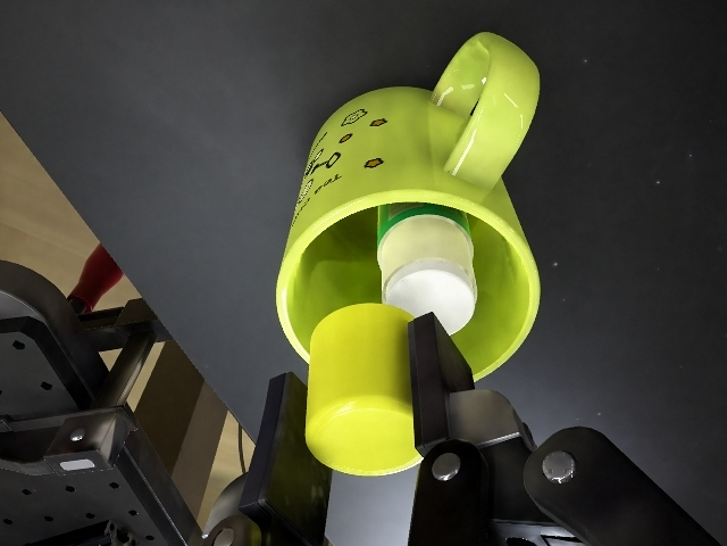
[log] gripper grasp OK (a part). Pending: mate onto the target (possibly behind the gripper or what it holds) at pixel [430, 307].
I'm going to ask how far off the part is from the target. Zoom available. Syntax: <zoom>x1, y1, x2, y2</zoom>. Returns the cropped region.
<zoom>210, 156, 600, 546</zoom>
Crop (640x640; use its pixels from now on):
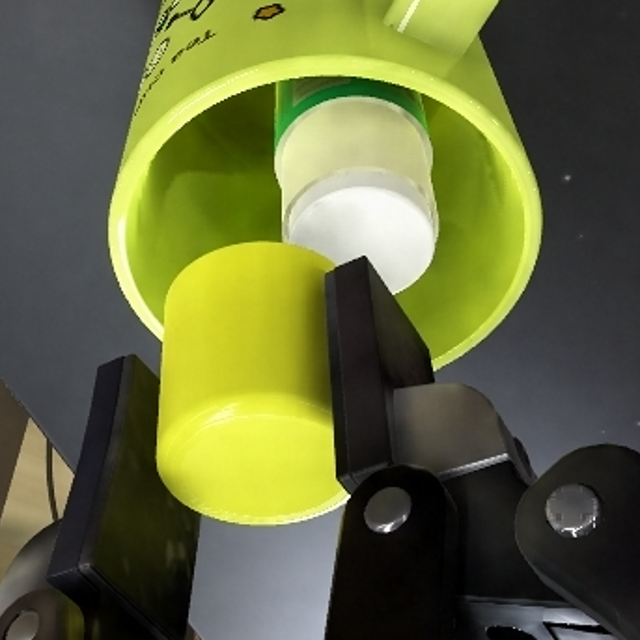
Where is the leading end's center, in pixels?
x=261, y=310
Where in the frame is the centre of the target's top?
x=361, y=249
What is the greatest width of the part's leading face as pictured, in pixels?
192 px
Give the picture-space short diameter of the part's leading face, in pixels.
130 px
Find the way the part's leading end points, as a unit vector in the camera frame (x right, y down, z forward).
[-0.02, -0.66, 0.75]
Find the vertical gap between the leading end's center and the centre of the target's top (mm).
12.7 mm
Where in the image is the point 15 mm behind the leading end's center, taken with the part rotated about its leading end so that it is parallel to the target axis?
x=259, y=380
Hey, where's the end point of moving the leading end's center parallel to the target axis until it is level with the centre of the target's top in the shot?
x=262, y=258
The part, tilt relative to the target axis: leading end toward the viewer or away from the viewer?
Toward
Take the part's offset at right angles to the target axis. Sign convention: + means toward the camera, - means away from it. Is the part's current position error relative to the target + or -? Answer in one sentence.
The error is -.
